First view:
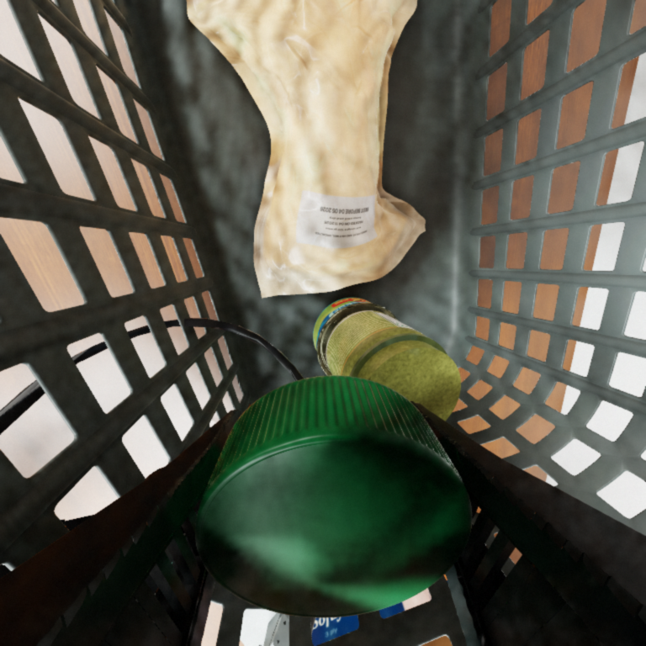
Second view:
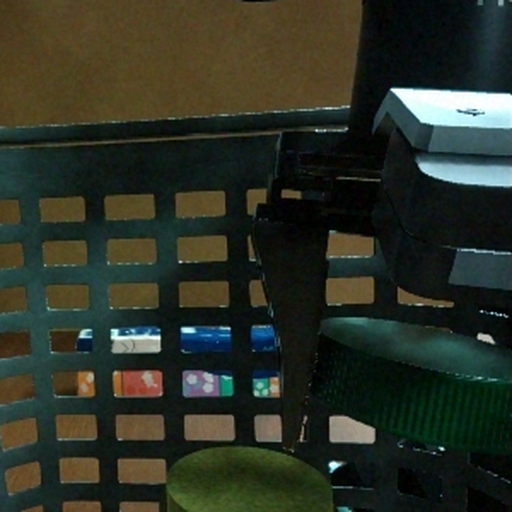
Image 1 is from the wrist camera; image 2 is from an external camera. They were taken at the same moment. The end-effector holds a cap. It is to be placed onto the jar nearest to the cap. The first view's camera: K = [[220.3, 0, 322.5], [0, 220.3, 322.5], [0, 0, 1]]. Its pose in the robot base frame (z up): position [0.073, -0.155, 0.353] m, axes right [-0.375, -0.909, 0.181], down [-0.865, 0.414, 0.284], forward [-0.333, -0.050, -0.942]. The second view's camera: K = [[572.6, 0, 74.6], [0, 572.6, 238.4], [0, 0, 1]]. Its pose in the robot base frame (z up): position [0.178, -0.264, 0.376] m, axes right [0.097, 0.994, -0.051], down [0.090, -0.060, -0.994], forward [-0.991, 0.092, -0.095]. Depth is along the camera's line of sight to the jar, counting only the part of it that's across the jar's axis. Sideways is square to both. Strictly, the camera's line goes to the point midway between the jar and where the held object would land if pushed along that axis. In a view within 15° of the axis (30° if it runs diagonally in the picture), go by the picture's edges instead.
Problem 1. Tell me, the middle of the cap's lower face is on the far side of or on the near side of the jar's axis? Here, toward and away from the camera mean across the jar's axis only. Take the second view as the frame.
near side

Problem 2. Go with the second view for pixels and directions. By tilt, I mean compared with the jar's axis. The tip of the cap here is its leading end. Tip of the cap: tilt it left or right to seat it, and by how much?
Right by 8°

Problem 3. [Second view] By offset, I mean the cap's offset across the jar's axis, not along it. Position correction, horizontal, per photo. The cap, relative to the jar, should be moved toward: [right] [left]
Left
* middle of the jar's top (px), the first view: (412, 399)
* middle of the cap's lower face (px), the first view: (330, 465)
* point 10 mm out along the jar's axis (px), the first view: (423, 412)
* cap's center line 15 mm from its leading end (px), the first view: (334, 519)
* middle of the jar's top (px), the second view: (245, 481)
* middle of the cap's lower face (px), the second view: (411, 404)
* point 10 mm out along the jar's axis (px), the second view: (245, 456)
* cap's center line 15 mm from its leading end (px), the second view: (419, 359)
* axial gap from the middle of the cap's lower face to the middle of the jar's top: 0.0365 m
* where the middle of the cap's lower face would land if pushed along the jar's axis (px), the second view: (411, 511)
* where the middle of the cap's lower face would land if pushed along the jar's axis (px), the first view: (314, 396)
